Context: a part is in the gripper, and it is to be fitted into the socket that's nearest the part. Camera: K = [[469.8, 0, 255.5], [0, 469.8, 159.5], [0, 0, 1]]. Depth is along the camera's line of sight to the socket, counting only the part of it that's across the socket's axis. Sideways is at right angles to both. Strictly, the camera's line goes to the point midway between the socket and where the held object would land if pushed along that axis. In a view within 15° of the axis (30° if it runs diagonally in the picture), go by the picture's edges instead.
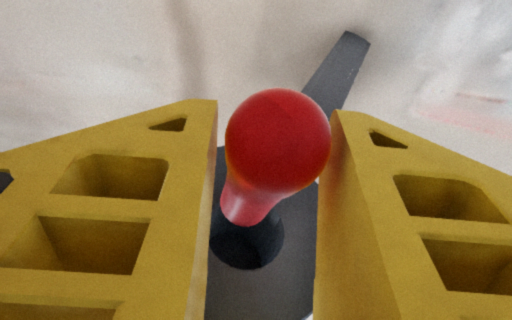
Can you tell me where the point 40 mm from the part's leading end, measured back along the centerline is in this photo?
(289, 120)

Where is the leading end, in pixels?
(244, 203)

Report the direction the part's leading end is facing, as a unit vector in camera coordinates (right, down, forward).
[-0.17, 0.36, 0.92]

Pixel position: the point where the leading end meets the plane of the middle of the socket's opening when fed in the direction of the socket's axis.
(240, 213)

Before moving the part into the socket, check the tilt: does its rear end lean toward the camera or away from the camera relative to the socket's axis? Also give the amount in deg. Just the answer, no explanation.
Toward, 8°

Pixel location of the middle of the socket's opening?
(245, 230)

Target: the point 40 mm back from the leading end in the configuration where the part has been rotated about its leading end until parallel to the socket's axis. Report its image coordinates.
(293, 84)

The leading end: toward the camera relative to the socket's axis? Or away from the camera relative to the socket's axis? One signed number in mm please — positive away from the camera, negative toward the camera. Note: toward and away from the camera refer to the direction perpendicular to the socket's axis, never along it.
3

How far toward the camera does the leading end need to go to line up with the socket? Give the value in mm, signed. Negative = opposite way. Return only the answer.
3

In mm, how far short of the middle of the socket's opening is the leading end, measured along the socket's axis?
6 mm

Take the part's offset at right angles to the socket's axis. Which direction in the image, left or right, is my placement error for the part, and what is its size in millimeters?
Left, 3 mm
